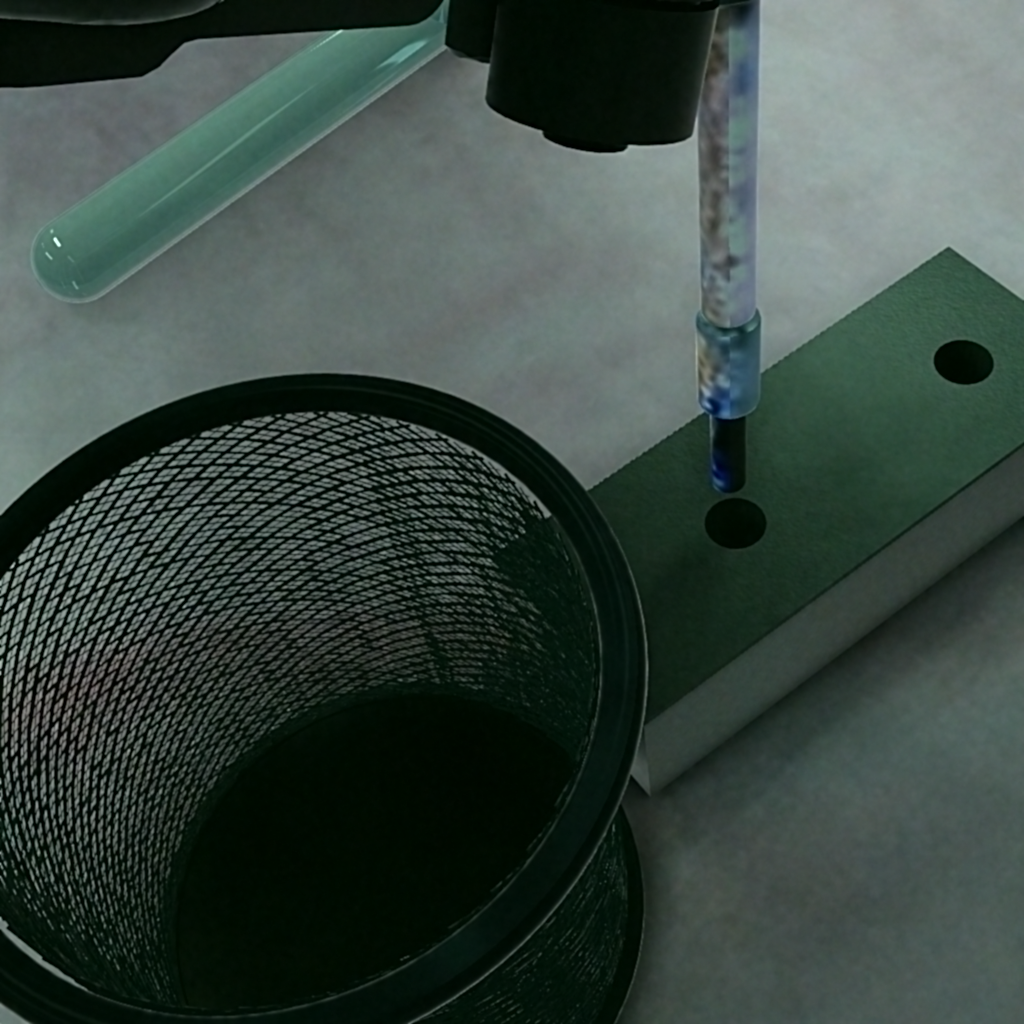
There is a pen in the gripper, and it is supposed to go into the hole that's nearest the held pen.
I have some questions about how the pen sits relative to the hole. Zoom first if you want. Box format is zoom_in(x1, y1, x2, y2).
zoom_in(630, 360, 880, 610)
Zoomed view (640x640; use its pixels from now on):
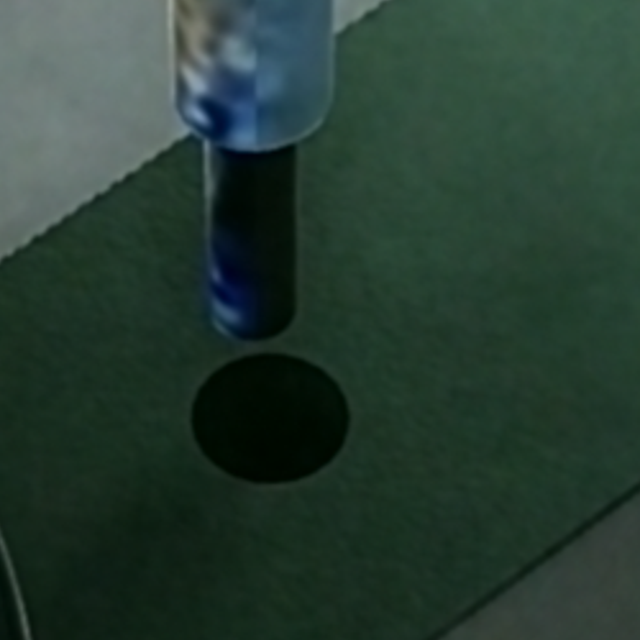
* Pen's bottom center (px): [252, 318]
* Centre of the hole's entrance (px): [270, 417]
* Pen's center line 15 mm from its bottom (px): [252, 154]
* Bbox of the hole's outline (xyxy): [190, 352, 350, 484]
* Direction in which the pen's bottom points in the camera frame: [0.11, 0.70, 0.71]
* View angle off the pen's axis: 45°
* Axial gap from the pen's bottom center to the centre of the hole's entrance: 7.3 mm
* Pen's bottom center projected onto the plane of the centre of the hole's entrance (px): [252, 379]

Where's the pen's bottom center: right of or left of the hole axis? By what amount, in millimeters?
1.3 mm left

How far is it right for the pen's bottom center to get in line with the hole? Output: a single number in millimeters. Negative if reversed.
1.3

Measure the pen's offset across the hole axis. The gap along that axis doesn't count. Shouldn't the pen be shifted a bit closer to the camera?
Yes

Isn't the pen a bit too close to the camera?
No

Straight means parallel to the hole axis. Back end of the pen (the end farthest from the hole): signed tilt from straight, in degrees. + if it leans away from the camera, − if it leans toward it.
10°

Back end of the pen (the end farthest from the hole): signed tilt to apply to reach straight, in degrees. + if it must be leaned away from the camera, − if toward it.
-10°
